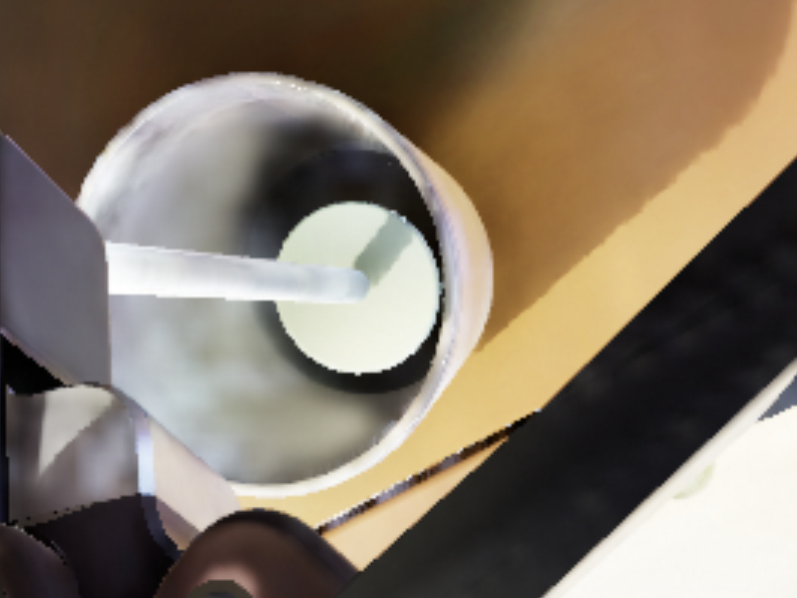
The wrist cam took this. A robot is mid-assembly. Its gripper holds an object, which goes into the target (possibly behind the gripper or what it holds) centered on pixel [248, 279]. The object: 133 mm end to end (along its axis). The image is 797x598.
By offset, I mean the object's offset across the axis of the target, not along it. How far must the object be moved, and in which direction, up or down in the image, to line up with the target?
2.8 mm up

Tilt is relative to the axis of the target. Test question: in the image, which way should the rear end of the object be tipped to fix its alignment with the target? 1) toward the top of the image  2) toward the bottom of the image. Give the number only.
2

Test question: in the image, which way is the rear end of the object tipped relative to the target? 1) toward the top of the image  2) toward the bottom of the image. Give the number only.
1

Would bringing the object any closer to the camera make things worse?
Yes

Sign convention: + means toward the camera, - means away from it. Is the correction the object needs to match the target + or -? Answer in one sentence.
The correction is -.

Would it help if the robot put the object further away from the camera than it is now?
Yes
